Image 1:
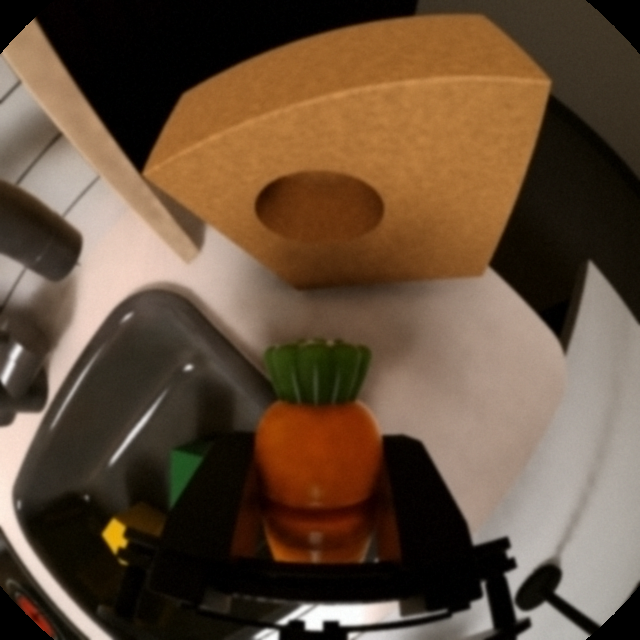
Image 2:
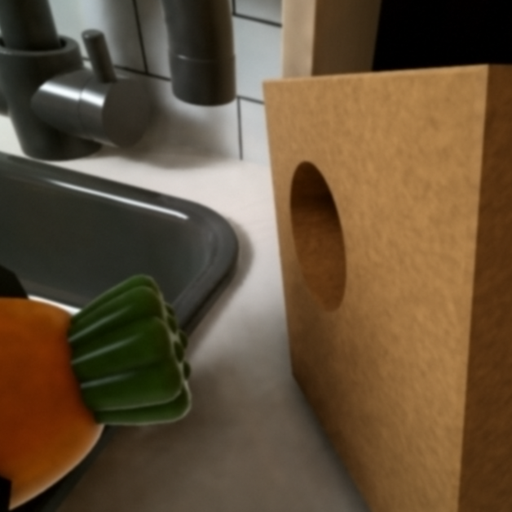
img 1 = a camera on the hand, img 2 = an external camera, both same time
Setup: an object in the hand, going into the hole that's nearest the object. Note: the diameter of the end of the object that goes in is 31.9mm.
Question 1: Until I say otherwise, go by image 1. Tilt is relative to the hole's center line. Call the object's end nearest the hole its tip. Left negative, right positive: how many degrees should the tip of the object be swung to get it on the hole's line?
1.8°

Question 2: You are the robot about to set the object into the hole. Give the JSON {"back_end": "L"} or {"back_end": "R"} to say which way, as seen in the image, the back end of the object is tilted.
{"back_end": "R"}

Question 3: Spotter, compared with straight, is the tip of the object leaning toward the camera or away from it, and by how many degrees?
Toward the camera, 4.1°

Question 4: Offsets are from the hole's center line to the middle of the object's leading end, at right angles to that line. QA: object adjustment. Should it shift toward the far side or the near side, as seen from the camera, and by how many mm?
Near side, 21.0 mm
